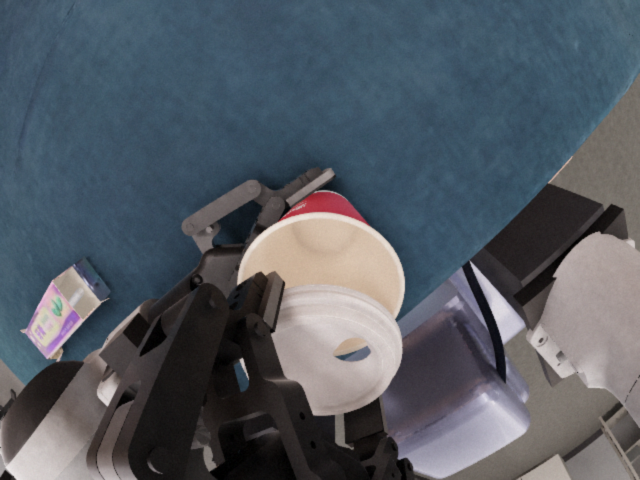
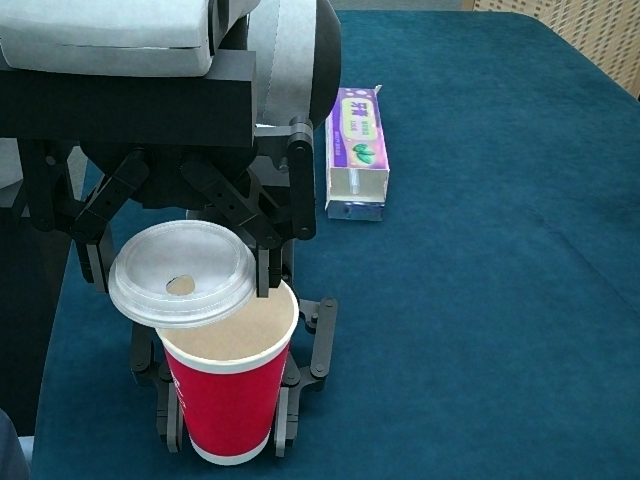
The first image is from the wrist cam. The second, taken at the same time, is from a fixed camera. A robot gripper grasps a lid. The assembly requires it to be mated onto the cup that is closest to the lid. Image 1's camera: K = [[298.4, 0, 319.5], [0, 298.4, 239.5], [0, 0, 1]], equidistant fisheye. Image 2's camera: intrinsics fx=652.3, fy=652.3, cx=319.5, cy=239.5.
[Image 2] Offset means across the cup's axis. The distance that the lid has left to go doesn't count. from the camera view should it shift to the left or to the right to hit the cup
to the right
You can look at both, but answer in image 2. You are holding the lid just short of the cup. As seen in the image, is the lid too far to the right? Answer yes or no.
No
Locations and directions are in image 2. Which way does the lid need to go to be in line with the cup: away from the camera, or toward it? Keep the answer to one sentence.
It needs to go toward the camera.
